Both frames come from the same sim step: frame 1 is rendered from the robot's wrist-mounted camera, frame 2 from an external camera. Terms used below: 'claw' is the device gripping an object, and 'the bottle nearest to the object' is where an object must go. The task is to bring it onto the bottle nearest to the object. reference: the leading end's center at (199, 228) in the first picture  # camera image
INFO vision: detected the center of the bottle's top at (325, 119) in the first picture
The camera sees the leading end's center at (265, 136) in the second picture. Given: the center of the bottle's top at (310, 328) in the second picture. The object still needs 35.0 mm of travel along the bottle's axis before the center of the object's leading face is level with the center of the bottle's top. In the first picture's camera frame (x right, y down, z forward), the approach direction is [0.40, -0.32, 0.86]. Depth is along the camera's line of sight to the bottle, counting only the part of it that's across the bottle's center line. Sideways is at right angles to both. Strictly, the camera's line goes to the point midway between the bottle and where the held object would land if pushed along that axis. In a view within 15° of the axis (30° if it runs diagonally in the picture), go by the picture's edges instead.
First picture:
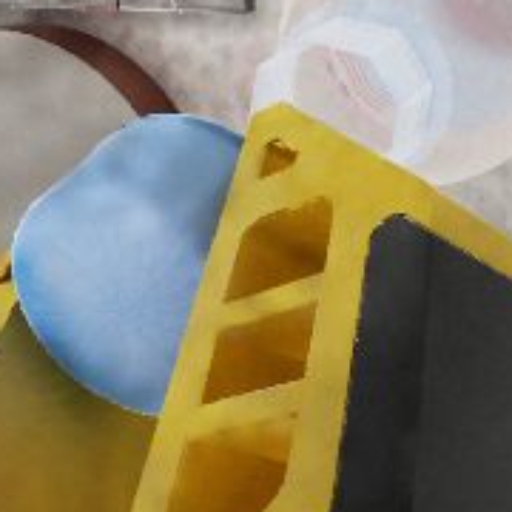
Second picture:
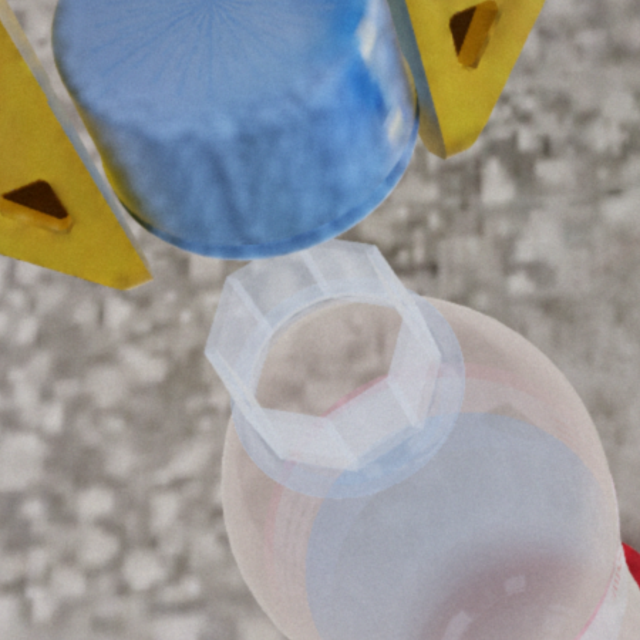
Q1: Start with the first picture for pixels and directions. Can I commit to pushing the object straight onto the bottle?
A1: Not yet. Tilt the object's rear end 9° up in the image, pivoting on its leading end. Move the object 4.3 mm right and 5.7 mm up in the image. Then guide it straight on.
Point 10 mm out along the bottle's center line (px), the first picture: (302, 136)
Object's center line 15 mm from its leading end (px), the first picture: (140, 293)
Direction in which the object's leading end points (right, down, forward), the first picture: [0.40, -0.47, 0.79]
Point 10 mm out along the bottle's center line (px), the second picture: (287, 292)
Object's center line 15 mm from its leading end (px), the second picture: (224, 30)
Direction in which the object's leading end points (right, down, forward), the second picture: [0.06, 0.46, 0.89]
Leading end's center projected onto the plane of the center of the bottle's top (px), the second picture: (348, 285)
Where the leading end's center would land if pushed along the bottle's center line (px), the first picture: (298, 151)
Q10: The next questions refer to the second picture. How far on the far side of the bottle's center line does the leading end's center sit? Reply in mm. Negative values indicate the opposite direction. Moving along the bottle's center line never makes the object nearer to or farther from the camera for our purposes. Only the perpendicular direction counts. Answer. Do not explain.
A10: +2.5
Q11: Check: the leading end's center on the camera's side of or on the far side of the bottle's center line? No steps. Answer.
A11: Far side
